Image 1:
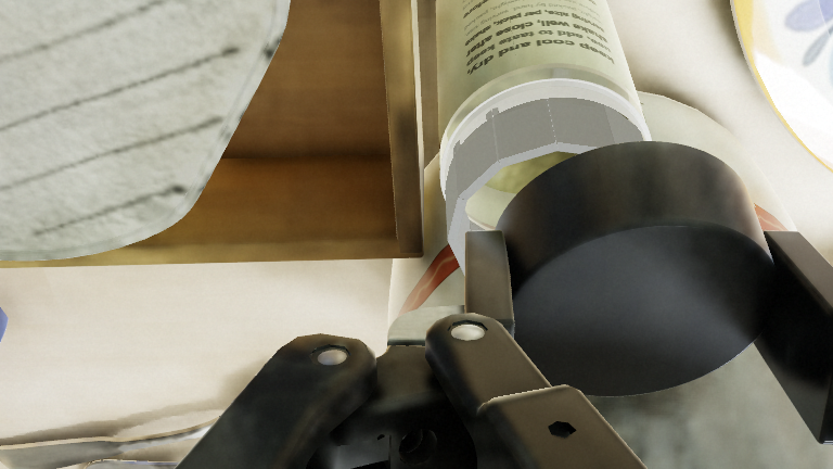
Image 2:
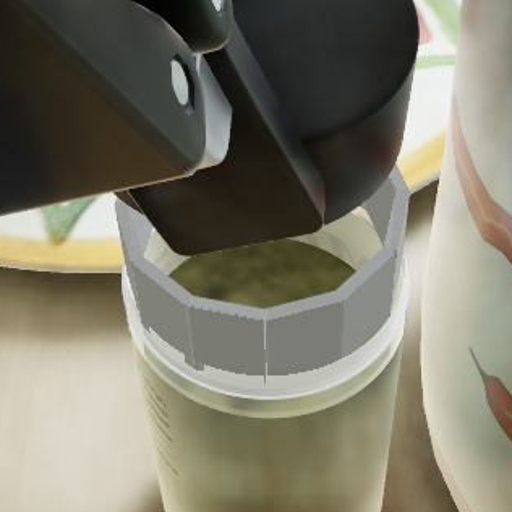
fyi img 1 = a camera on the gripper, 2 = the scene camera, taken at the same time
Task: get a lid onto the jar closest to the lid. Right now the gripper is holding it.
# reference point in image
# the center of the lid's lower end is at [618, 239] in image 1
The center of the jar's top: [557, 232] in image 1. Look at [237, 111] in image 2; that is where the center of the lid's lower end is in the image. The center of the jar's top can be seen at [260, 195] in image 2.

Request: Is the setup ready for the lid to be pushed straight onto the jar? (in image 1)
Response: No. Tilt the lid's tail end 4 degrees to the near side, pivoting on its leading end. Shift the lid 11.3 mm left and 1.1 mm to the far side. Then push it straight on.
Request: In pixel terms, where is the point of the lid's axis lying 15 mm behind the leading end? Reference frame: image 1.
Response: [633, 299]
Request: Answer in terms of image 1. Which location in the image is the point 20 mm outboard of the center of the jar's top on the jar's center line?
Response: [570, 303]
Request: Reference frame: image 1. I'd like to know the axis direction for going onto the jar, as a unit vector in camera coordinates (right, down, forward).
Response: [0.01, -0.66, 0.75]
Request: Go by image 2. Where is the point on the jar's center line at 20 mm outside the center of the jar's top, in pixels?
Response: [256, 105]
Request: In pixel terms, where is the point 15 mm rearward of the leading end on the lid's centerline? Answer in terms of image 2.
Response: [239, 38]
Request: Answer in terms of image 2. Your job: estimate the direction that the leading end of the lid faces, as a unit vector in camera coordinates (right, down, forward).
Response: [0.04, 0.59, 0.81]
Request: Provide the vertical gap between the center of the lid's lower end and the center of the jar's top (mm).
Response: 6.9
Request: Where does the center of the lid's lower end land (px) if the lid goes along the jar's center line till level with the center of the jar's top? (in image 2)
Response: [239, 141]
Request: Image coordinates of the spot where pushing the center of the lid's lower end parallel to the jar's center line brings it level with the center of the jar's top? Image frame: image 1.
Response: [613, 216]
